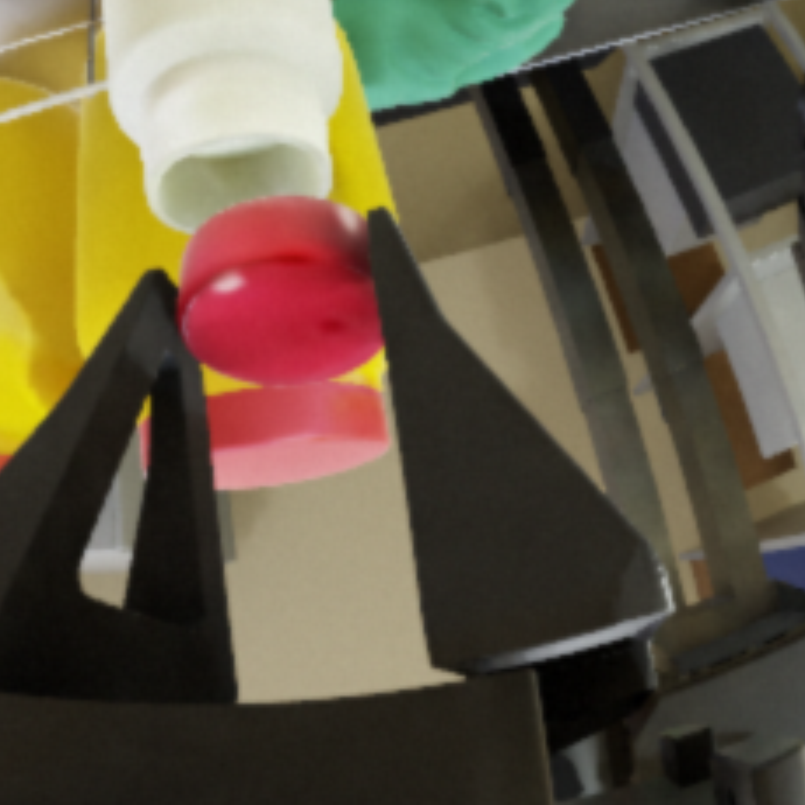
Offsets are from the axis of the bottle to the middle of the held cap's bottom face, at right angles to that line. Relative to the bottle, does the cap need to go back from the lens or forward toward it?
Forward toward the lens, 14.9 mm.
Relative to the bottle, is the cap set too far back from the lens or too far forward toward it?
Too far back from the lens, 14.9 mm.
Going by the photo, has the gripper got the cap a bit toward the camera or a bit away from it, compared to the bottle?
A bit away from the camera, 14.9 mm.
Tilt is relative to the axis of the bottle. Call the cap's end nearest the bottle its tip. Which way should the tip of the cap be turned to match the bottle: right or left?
Left
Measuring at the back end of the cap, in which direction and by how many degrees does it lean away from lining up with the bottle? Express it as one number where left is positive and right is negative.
+6°
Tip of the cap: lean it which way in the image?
Left
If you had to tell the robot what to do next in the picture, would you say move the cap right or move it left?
I'd say move it left.
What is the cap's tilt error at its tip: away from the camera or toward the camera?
The tip is off by 16° away from the camera.
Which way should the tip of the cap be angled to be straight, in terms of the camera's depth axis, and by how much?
Toward the camera, 16°
